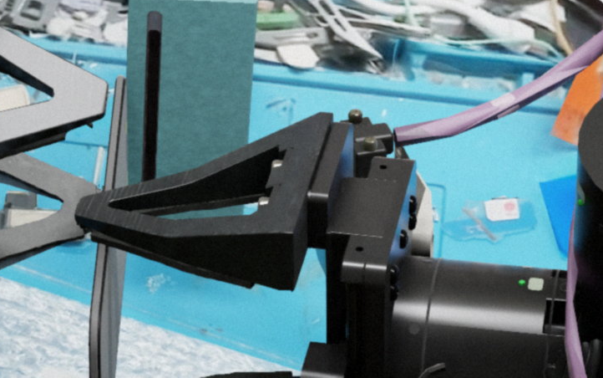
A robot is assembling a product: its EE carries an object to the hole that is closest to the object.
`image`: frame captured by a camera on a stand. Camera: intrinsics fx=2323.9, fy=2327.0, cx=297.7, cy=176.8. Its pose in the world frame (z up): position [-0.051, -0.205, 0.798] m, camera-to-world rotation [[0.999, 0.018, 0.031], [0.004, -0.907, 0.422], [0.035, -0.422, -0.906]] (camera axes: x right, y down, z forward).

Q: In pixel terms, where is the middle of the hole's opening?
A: (150, 119)

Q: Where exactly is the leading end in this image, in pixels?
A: (123, 151)

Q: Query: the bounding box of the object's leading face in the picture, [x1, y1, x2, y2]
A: [117, 76, 128, 223]

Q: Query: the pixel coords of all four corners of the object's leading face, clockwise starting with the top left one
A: (117, 76), (127, 76), (128, 223), (119, 223)

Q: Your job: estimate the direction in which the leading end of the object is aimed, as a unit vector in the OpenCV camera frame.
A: [-0.01, -0.57, 0.82]

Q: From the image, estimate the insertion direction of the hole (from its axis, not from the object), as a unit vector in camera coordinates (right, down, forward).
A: [-0.01, -0.58, 0.81]

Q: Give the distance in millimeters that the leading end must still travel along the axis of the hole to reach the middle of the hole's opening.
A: 0.5 mm

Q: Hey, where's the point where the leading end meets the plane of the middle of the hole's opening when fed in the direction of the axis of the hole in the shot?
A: (123, 150)

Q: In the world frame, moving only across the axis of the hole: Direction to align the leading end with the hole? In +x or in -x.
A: +x

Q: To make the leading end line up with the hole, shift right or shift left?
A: Right

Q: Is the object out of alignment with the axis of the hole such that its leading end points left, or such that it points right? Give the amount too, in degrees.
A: Right, 1°

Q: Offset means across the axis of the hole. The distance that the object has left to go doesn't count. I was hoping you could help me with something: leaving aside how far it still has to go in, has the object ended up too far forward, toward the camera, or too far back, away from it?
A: back

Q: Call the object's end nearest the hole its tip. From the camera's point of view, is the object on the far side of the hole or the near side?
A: The far side

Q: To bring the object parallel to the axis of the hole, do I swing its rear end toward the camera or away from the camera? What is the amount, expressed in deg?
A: Away, 1°

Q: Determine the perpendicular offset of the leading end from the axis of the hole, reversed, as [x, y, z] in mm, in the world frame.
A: [9.8, 6.7, 11.8]

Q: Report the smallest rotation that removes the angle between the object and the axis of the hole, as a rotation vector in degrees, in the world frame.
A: [1, 0, 0]

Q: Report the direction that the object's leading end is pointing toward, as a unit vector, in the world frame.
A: [0.01, 0.86, -0.51]

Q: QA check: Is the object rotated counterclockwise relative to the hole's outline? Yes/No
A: Yes

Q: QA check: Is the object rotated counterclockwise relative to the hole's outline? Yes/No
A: Yes
